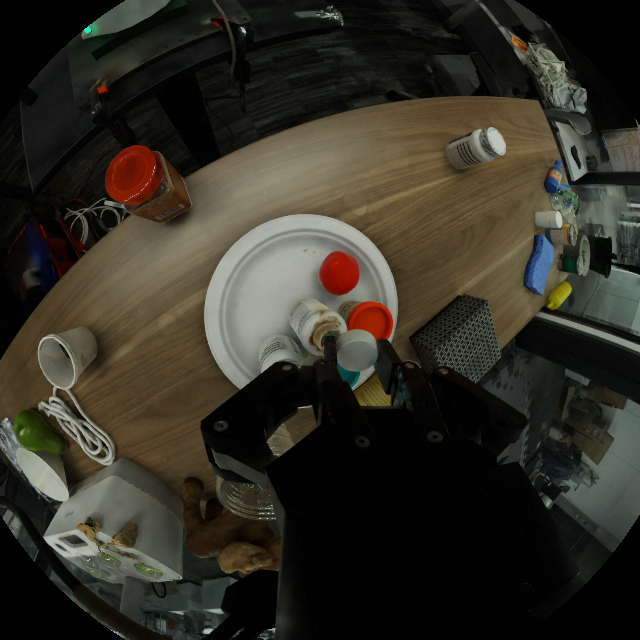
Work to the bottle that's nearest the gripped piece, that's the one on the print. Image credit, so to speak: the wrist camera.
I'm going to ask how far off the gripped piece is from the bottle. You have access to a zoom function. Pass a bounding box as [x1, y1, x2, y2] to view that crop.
[290, 290, 390, 390]
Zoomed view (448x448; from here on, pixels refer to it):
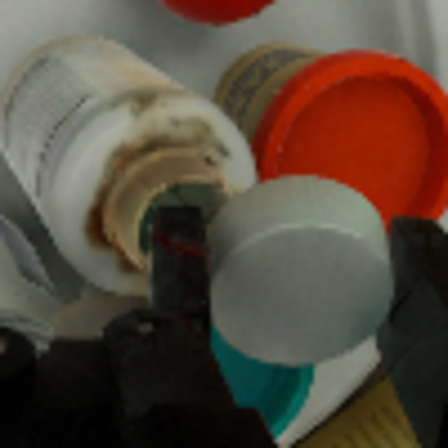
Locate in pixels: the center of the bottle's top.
(190, 233)
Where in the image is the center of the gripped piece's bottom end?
(294, 249)
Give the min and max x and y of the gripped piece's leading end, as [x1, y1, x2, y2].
[201, 173, 385, 318]
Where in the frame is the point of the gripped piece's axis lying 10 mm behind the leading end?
(300, 294)
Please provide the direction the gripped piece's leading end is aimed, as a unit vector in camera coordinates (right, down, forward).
[0.02, -0.54, 0.84]
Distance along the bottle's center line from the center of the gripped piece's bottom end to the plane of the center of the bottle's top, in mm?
37.1 mm
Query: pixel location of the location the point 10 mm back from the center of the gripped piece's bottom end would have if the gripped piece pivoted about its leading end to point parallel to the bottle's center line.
(321, 273)
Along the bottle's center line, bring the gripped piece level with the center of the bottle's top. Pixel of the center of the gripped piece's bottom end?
(214, 179)
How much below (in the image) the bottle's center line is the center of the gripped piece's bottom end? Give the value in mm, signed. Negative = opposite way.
-9.6
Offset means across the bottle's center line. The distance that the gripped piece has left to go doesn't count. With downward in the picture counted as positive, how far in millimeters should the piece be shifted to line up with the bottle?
+9.6 mm
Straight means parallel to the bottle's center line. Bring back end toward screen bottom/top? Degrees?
Toward screen top, 18°
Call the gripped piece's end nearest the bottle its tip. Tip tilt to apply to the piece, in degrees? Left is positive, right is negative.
+15°
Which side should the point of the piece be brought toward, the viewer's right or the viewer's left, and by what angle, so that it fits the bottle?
The viewer's left, 15°
